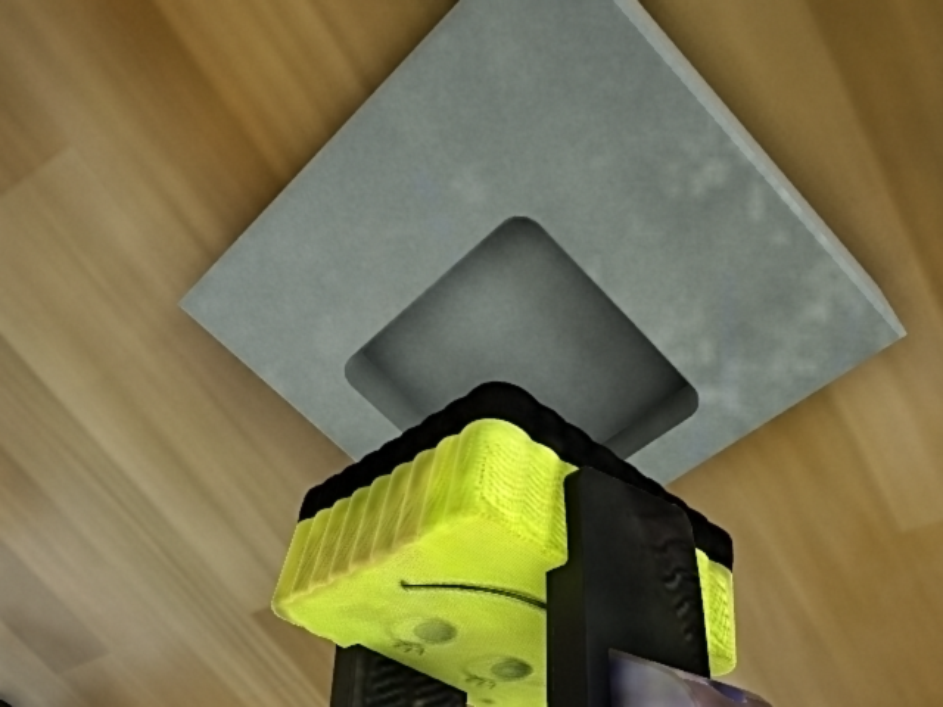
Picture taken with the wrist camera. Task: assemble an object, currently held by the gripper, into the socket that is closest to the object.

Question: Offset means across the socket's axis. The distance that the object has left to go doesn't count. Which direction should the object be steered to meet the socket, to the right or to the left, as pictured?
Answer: It should be steered to the left.
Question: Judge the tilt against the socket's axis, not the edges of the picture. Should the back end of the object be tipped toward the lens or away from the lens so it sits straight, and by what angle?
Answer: Toward the lens, 20°
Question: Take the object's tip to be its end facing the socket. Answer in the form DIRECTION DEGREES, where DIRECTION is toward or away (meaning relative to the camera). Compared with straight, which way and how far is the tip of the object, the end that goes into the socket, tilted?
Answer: toward 20
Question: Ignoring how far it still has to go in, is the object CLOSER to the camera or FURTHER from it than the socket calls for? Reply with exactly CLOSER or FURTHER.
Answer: CLOSER
